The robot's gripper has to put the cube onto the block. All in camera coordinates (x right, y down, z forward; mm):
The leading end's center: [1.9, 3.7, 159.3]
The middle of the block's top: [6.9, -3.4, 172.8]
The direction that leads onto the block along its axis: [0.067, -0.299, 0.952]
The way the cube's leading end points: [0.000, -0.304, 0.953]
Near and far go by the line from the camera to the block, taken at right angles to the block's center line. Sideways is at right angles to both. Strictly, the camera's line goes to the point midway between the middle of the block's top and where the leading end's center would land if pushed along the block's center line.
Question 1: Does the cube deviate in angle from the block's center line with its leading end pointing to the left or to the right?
Left

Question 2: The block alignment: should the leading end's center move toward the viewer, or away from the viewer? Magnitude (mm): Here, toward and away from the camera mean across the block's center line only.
Toward, 3.2 mm

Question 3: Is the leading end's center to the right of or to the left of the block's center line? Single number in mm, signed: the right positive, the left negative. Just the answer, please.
-3.6
